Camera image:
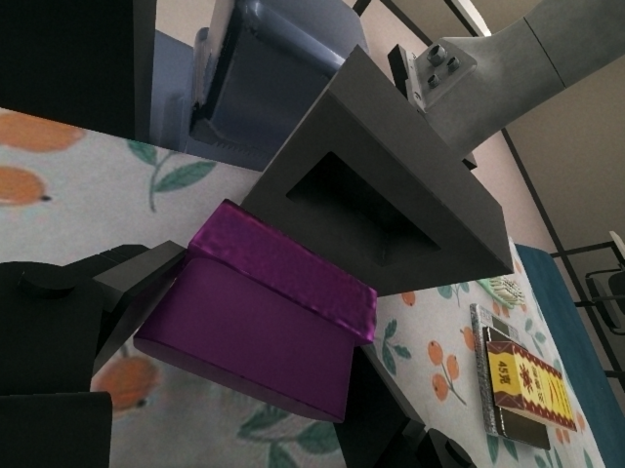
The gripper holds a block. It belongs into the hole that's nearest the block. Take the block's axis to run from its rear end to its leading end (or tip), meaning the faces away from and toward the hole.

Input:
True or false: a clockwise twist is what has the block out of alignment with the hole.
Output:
False

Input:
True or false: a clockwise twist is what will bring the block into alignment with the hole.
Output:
True

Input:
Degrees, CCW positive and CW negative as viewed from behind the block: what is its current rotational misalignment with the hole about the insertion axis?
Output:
4°

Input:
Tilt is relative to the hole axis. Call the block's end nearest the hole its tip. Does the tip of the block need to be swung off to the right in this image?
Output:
Yes.

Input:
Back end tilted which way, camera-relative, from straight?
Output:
Toward the camera.

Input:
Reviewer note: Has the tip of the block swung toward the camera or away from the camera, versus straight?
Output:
The tip has swung 7° away from the camera.

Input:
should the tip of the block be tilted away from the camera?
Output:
no

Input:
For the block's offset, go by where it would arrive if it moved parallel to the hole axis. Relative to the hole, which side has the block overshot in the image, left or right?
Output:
Left
